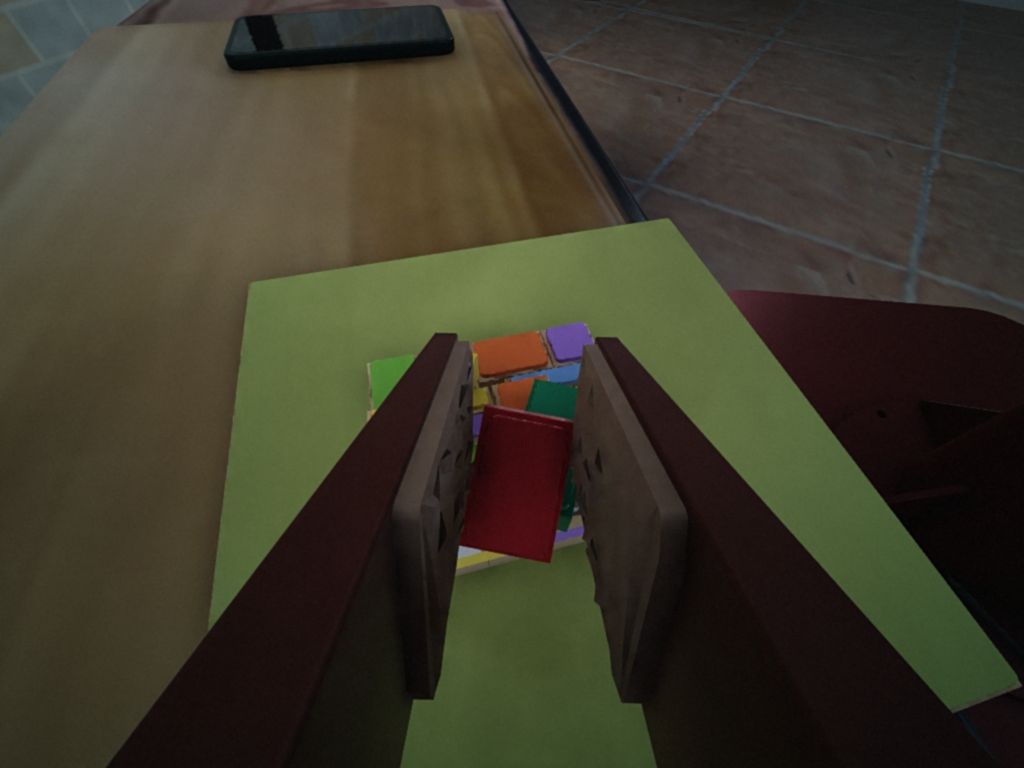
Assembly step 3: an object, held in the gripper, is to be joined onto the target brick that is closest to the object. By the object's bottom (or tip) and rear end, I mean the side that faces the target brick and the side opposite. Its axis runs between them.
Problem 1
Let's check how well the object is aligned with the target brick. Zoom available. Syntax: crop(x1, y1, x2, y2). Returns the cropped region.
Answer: crop(260, 358, 670, 768)
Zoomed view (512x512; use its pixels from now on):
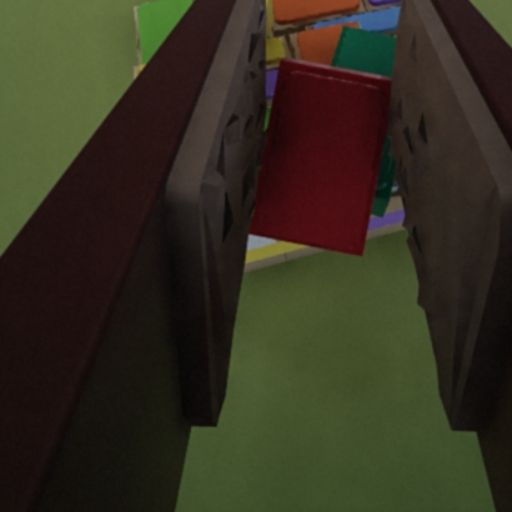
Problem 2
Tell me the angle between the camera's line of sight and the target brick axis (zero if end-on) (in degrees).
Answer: 28.3°
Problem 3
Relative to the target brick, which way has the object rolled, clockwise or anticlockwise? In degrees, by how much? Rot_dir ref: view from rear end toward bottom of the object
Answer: Anticlockwise, 5.0°
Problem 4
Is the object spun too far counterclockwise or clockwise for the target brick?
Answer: Counterclockwise
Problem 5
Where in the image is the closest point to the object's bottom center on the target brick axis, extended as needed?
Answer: (369, 74)
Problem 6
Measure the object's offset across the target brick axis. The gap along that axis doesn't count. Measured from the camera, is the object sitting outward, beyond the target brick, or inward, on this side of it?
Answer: Inward
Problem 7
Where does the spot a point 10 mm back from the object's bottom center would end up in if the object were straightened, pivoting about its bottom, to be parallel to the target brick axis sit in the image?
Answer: (322, 114)
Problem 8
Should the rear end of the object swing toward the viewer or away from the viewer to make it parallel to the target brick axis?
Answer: Away
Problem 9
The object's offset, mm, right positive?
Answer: -6 mm
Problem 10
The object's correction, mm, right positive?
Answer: 6 mm
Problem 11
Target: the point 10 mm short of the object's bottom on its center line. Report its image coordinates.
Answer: (321, 158)
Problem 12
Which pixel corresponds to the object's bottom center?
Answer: (320, 144)
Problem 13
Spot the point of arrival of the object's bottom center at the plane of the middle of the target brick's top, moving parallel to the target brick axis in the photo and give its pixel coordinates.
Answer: (319, 164)
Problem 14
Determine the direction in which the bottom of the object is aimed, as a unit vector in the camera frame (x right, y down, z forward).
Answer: [0.00, 0.01, 1.00]
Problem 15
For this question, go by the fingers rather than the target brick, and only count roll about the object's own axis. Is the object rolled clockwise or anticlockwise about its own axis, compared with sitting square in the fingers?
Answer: Clockwise
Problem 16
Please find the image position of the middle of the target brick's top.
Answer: (365, 99)
